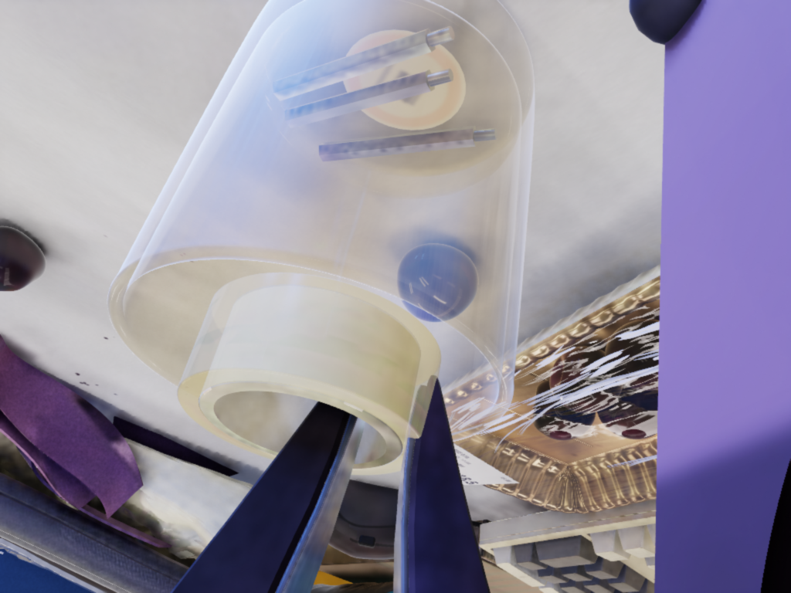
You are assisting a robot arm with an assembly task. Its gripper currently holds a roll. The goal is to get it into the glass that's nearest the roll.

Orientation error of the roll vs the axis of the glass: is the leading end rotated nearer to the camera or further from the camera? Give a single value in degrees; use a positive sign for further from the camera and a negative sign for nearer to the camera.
-1
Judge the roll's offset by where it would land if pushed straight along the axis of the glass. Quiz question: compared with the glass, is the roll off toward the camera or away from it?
Toward it
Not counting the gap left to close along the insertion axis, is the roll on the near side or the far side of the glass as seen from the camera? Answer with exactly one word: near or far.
near
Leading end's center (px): (325, 339)
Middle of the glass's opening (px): (309, 369)
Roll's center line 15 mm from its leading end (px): (303, 417)
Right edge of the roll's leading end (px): (437, 370)
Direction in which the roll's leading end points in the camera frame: [0.19, -0.83, 0.52]
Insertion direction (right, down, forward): [0.19, -0.83, 0.53]
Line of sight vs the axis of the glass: 66°
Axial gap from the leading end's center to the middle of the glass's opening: 1 mm
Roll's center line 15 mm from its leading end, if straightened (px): (304, 417)
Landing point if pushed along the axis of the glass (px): (327, 333)
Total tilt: 1°
